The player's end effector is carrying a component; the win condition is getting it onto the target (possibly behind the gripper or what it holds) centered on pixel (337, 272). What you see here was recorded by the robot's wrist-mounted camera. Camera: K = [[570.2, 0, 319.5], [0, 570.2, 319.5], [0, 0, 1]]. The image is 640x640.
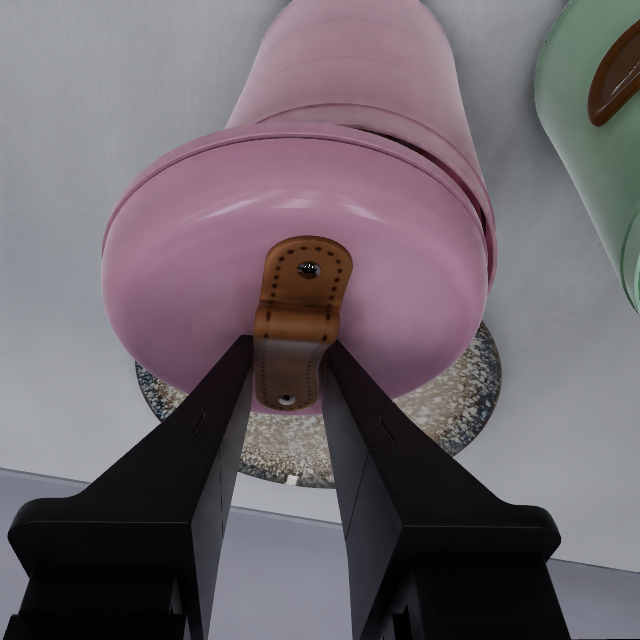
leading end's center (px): (297, 279)
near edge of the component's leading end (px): (315, 121)
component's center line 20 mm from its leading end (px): (296, 333)
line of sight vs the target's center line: 38°
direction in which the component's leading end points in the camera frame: [-0.01, -0.81, 0.58]
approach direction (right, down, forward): [0.08, -0.68, 0.73]
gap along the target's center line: 15 mm
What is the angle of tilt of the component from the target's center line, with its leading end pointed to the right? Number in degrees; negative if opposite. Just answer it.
-6
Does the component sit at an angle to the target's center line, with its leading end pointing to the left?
yes
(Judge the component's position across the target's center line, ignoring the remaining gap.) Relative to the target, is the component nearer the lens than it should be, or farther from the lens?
Nearer
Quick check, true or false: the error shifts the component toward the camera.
True
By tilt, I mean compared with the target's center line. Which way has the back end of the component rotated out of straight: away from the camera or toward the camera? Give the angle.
Away from the camera, 11°
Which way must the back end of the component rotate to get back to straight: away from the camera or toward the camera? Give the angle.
Toward the camera, 11°
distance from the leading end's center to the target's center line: 14 mm
